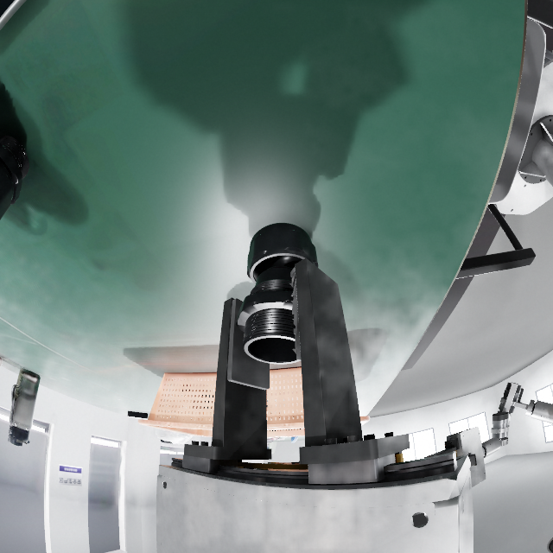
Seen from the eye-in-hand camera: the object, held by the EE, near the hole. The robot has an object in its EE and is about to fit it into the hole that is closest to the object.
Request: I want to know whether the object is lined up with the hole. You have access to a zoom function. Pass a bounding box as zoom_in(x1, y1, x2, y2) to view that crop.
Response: zoom_in(180, 240, 350, 410)
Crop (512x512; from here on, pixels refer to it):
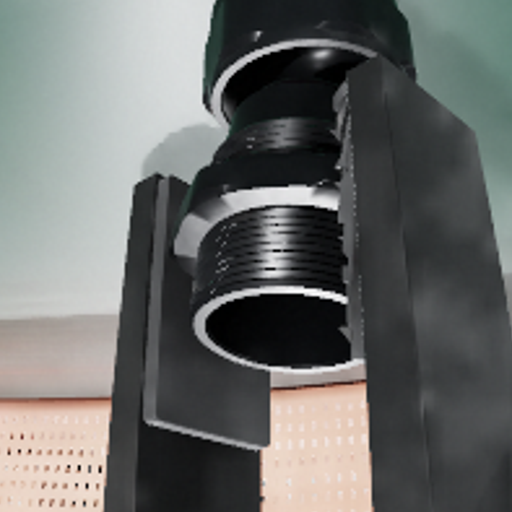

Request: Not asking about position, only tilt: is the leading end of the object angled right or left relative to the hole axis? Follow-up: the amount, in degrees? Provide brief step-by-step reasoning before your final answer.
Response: Leading end at x=305, y=113
30 mm back along its center line: x=297, y=250
If it were straight, that would be at x=313, y=258
The difference has a component of 15.3 px left
At about 5.97 px/mm, that's 15.3 / 5.97 = 2.6 mm
Its rear end leans asin(2.6 / 30) = 5° that way, so its leading end points right
So: 5° right

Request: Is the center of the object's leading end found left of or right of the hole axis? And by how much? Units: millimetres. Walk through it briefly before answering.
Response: Leading end at x=305, y=113, hole at x=309, y=103
Gap along the axis ≈ 2.5 mm
Pushed straight in, it lands at x=304, y=103
Its miss has a component of 4.7 px left
Scale that way ≈ 5.26 px/mm
Offset = 4.7 / 5.26 = 0.9 mm
So: 0.9 mm left

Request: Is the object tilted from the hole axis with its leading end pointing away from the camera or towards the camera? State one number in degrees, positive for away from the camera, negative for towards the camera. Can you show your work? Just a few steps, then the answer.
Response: Leading end at x=305, y=113
30 mm back along its center line: x=297, y=250
If it were straight, that would be at x=313, y=258
The difference has a component of 7.5 px towards the camera
At about 2.58 px/mm, that's 7.5 / 2.58 = 2.9 mm
Its rear end leans asin(2.9 / 30) = 6° that way, so its leading end points away from the camera
So: 6

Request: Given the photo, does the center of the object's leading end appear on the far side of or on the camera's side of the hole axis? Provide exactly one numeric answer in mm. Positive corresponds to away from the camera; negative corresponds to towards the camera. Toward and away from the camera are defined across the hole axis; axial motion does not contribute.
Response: -0.2
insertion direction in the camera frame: [-0.03, -0.81, 0.58]
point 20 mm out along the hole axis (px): x=314, y=194
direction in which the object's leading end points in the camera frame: [0.06, -0.75, 0.66]
